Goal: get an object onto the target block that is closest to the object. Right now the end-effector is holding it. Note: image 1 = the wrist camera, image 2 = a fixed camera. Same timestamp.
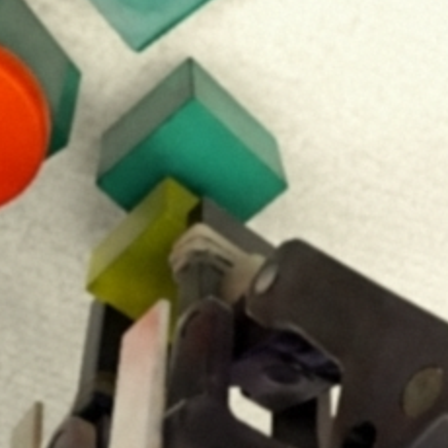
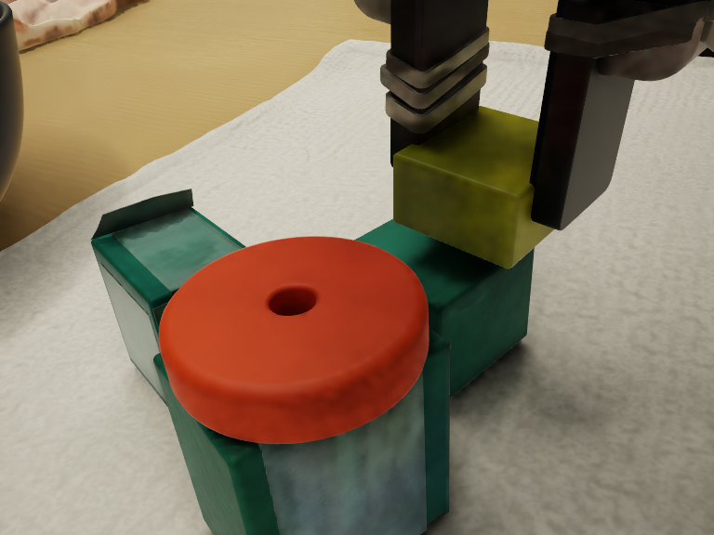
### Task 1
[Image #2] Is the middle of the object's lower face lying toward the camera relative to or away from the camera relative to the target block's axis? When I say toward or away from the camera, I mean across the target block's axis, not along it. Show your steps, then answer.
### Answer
Image #2: leading end at (489, 213), target block at (431, 246)
Image #1: leading end at (180, 251), target block at (192, 187)
Let g be the gap along the axis, d the offset away from image #2's camera, and s the offset to the right in image #2
s ≈ 11.6 mm
In image #2 it looks 6.4 mm out along the axis: 0.85 g + 0.52 d - 0.03 s = 6.4
In image #1 it looks -3.6 mm across the axis (right is positive): 0.98 d - 0.2 s = -3.6
Solving: g = 8.7 mm, d = -1.3 mm
Answer: toward
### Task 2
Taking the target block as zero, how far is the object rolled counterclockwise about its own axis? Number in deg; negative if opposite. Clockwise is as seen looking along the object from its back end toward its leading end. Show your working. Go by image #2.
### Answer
Across its leading end, its midline runs from (435, 193) to (550, 235)
Matched to the target block, that would run from (438, 191) to (546, 238)
So it's rolled about 5° counterclockwise
Answer: 5
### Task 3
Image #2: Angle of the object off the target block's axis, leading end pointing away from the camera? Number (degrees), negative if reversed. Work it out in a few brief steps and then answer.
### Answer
Leading end at (489, 213)
10 mm back along its center line: (494, 168)
If it were straight, that would be at (491, 167)
The difference has a component of 1.0 px toward the camera
At about 2.21 px/mm, that's 1.0 / 2.21 = 0.5 mm
Its back end leans asin(0.5 / 10) = 3° that way, so its leading end points away from the camera
Answer: 3
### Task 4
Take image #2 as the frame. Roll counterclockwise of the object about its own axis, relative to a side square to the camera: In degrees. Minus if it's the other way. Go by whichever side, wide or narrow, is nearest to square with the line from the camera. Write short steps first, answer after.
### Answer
Across its leading end, its midline runs from (435, 193) to (550, 235)
Square to the camera, that would run from (423, 208) to (558, 219)
So it's rolled about 29° clockwise
Answer: -29
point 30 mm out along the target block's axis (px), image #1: (197, 260)
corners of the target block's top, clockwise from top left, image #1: (92, 185), (193, 95), (291, 188), (191, 270)
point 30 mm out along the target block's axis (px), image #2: (430, 109)
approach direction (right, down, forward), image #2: [0.07, 0.84, 0.54]
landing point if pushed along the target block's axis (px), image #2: (487, 250)
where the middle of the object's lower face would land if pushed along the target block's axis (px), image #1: (179, 231)
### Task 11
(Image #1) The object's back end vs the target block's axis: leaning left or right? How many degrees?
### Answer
left, 3°
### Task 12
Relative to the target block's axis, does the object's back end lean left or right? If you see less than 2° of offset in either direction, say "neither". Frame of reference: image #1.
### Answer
left
